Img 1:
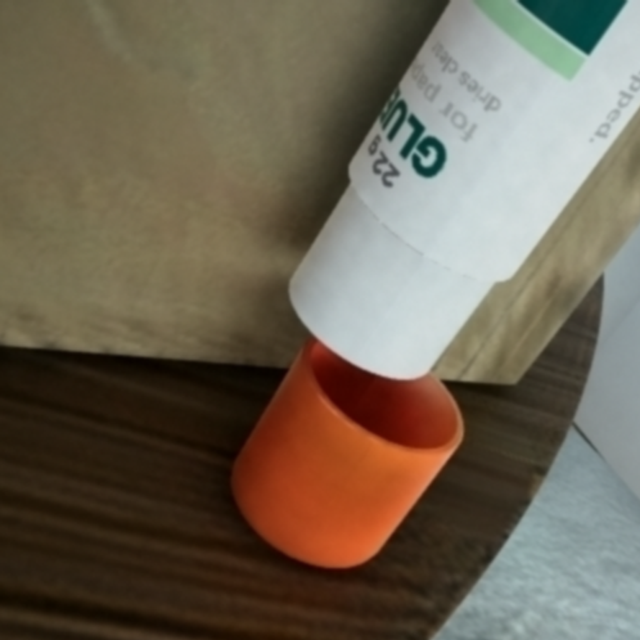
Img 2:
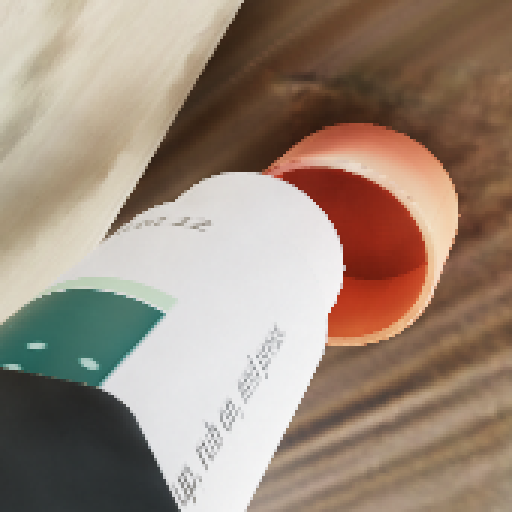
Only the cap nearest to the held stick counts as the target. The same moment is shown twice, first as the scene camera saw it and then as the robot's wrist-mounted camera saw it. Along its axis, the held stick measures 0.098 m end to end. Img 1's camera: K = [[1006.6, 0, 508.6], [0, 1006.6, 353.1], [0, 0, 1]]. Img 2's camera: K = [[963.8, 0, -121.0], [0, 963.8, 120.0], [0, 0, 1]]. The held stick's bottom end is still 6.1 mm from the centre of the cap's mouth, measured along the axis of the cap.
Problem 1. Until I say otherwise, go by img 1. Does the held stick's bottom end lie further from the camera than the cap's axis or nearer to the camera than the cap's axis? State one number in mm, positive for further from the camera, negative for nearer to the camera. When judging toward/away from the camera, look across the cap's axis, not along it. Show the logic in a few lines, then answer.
Img 1: leading end at (363, 321), cap at (386, 389)
Img 2: leading end at (248, 256), cap at (325, 253)
Let g be the gap along the axis, d the offset away from img 1's camera, and s the offset to the right in img 1
s ≈ -8.0 mm
In img 1 it looks 6.2 mm out along the axis: 0.87 g + 0.5 d + 0.02 s = 6.2
In img 2 it looks 5.9 mm out along the axis: 0.38 g - 0.68 d - 0.63 s = 5.9
Solving: g = 6.1 mm, d = 2.1 mm
Answer: +2.1
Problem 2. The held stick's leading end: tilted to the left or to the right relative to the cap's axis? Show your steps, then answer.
Leading end at (363, 321)
30 mm back along its center line: (478, 153)
If it were straight, that would be at (473, 149)
The difference has a component of 6.4 px to the right
At about 7.73 px/mm, that's 6.4 / 7.73 = 0.8 mm
Its back end leans asin(0.8 / 30) = 2° that way, so its leading end points to the left
Answer: Left
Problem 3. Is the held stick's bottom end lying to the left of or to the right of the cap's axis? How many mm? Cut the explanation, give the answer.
Left, 8.0 mm
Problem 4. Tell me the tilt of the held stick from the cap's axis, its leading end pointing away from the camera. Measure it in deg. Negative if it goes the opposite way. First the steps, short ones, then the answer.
If it were straight, the held stick would be seen about 62° from end-on
It's seen about 62° from end-on
Its back end leans 62 - 62 = 0°
Answer: 0
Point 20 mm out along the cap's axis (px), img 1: (457, 283)
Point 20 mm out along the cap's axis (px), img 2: (287, 304)
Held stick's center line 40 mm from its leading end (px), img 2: (146, 379)
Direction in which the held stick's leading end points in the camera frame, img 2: [0.57, -0.20, 0.80]
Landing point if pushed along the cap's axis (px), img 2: (261, 242)
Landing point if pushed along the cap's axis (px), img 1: (343, 352)
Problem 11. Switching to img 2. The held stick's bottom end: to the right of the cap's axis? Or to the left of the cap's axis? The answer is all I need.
Left
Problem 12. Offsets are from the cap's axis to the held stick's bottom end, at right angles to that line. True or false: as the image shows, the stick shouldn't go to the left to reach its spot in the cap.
True
